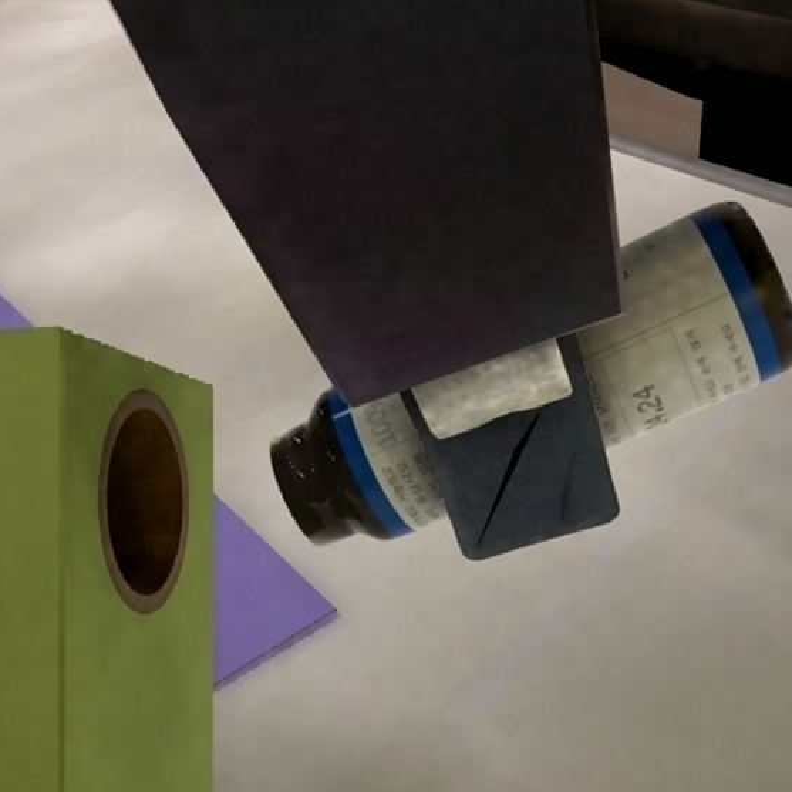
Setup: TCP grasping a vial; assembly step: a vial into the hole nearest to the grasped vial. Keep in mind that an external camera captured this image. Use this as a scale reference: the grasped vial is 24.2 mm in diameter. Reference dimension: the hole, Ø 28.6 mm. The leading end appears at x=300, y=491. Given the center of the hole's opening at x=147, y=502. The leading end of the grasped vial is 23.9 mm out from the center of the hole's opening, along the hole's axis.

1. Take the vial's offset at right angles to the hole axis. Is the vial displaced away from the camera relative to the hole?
Yes

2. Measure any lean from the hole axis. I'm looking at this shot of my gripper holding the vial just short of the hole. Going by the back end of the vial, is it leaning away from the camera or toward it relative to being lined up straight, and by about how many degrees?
Toward the camera, 2°

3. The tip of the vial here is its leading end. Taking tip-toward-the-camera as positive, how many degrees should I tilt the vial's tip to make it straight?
2 degrees

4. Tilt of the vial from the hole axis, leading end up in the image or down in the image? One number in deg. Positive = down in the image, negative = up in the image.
23
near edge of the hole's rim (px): x=106, y=502
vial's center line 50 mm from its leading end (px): x=622, y=345
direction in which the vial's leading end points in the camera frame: [-0.88, 0.38, 0.29]
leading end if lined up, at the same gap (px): x=298, y=500
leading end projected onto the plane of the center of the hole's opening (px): x=150, y=493
